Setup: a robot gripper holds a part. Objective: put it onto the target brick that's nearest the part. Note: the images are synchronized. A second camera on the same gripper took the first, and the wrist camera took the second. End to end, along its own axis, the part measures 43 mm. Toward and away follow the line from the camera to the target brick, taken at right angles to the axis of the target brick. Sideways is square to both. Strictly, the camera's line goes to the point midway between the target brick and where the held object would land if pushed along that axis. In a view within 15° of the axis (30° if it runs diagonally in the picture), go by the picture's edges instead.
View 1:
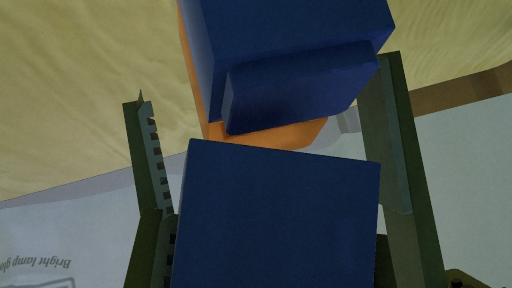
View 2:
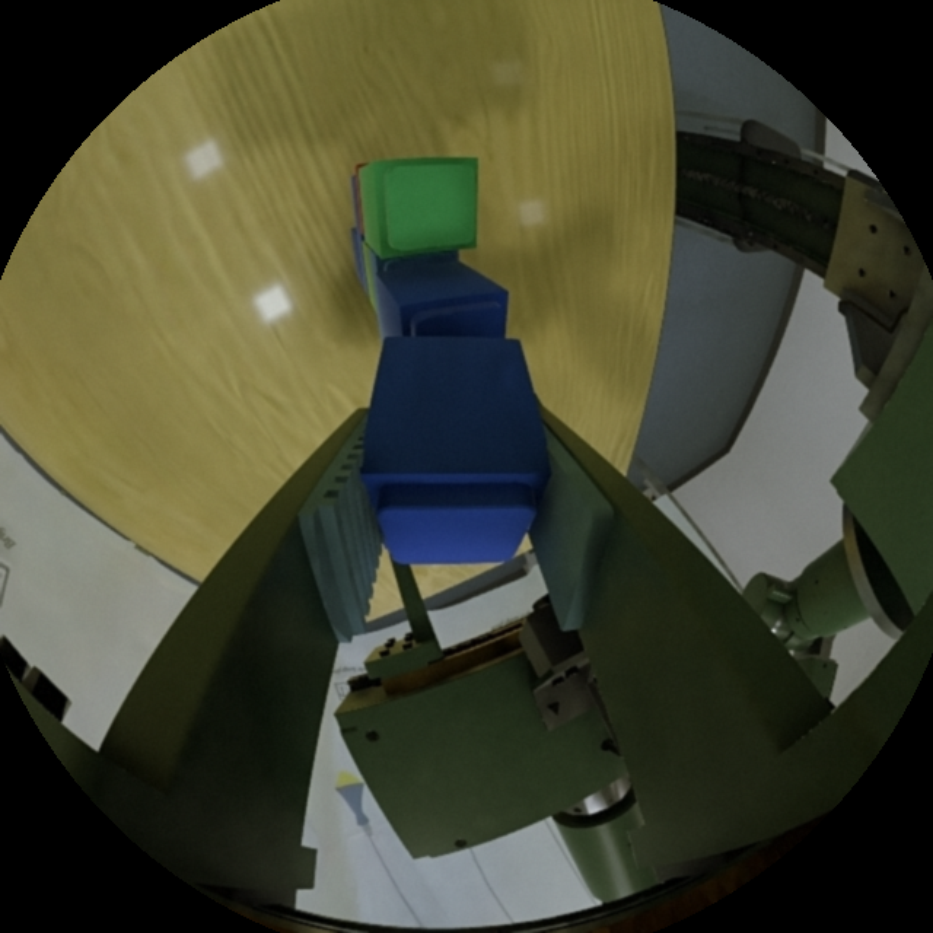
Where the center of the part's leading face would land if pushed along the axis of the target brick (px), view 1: (258, 116)
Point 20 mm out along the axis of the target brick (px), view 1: (326, 204)

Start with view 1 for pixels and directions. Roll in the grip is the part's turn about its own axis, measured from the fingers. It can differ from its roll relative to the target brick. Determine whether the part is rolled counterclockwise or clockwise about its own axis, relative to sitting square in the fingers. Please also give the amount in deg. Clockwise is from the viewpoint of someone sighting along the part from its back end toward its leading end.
Clockwise, 1°
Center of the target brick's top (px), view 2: (463, 354)
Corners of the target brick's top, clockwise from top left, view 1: (234, 90), (387, 60), (346, 113), (224, 138)

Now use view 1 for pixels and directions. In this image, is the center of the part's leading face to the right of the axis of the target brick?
No

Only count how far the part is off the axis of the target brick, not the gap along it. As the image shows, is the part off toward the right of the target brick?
No
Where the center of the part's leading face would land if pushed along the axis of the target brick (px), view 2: (438, 369)
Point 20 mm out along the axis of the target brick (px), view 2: (493, 392)

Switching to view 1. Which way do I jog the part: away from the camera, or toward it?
toward
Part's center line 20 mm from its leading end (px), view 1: (260, 270)

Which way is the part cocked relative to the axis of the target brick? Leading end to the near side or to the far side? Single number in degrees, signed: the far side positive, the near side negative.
-2

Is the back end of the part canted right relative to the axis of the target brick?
No
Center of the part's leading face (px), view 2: (450, 386)
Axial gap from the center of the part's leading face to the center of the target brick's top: 10 mm
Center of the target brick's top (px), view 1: (298, 103)
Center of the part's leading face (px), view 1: (270, 163)
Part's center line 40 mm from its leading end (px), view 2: (454, 526)
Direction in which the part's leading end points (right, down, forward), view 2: [-0.05, -0.82, 0.58]
